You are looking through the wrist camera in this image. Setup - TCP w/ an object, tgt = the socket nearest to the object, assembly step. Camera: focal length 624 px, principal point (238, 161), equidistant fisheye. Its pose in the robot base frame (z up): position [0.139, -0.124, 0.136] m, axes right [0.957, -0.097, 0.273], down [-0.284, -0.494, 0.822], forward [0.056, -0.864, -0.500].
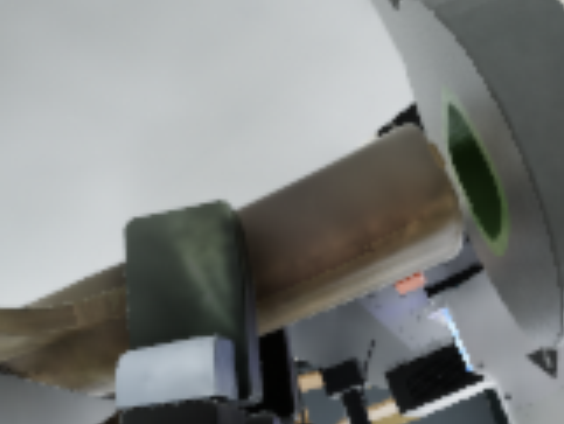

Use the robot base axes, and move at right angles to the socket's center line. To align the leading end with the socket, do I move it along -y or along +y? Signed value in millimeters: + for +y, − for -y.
-4.9
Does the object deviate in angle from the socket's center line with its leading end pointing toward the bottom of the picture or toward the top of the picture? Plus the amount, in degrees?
2° up
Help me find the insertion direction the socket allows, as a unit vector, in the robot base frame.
[0.98, 0.22, 0.00]
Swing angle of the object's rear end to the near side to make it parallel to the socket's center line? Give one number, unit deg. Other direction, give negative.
-1
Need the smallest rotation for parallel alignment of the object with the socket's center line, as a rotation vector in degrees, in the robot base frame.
[0, -2, 1]
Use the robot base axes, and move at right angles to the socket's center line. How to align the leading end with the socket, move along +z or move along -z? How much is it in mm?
1.8 mm -z
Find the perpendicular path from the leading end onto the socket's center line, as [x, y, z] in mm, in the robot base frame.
[1.1, -4.9, -1.8]
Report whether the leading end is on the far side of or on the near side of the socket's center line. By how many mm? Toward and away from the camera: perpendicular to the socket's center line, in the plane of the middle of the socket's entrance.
Hard to tell from this view: somewhere between 19.0 mm to the near side and 2.0 mm to the near side. A closer look or another angle would help.
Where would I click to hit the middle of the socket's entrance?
(472, 175)
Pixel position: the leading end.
(440, 188)
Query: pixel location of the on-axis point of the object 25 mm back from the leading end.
(333, 237)
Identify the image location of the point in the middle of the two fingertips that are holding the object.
(212, 246)
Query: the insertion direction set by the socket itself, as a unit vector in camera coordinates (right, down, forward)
[0.91, -0.38, -0.13]
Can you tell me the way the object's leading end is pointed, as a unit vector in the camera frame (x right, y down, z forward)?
[0.91, -0.41, -0.10]
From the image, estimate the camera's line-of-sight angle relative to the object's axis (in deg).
80
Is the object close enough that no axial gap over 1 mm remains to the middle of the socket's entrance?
no
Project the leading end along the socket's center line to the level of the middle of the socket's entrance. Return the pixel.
(476, 172)
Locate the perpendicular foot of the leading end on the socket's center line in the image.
(437, 190)
